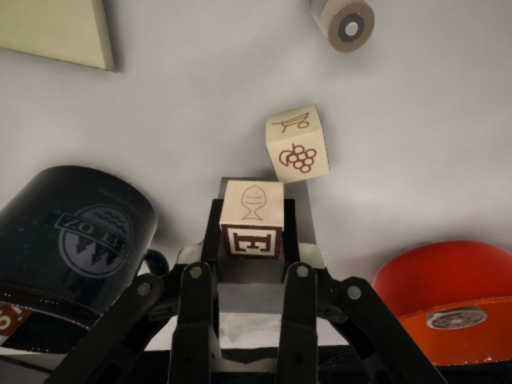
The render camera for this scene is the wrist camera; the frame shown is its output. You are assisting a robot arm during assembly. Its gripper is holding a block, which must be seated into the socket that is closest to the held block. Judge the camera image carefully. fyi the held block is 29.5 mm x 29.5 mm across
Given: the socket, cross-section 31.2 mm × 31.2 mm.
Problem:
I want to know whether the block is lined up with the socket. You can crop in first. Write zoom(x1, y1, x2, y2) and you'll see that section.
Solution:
zoom(170, 160, 340, 330)
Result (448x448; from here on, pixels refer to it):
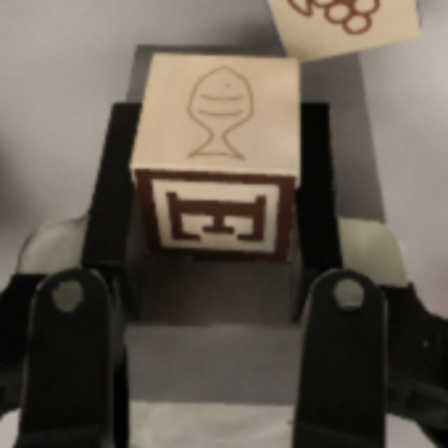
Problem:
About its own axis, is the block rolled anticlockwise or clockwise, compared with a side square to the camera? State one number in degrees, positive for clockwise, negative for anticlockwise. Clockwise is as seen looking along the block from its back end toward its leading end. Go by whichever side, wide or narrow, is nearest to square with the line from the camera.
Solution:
5
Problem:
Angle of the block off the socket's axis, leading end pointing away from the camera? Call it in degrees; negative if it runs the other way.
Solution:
1
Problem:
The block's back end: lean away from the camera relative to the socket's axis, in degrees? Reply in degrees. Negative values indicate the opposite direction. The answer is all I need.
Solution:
-1
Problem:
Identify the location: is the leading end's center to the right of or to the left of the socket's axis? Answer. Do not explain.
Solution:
Left
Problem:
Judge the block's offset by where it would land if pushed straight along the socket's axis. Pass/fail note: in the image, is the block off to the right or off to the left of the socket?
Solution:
Off to the left
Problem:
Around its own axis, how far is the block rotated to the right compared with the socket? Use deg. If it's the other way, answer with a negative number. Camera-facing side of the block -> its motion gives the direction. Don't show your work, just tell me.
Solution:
-2
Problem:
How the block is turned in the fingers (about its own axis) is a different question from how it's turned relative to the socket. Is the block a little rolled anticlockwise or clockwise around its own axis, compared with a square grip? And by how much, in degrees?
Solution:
Clockwise, 2°
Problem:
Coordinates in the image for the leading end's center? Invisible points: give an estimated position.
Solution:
(223, 199)
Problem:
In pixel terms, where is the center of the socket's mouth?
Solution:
(259, 198)
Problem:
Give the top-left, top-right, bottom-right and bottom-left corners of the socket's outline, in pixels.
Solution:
(193, 143), (326, 144), (337, 263), (183, 260)
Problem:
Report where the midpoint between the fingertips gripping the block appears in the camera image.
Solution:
(221, 130)
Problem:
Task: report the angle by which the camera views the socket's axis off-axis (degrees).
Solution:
36°
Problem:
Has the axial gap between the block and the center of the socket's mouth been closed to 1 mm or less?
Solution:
Yes
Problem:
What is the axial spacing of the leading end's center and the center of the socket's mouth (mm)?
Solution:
1 mm
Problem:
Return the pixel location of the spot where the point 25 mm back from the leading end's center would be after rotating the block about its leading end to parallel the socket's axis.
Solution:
(219, 121)
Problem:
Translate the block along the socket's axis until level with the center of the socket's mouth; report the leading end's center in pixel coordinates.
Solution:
(223, 200)
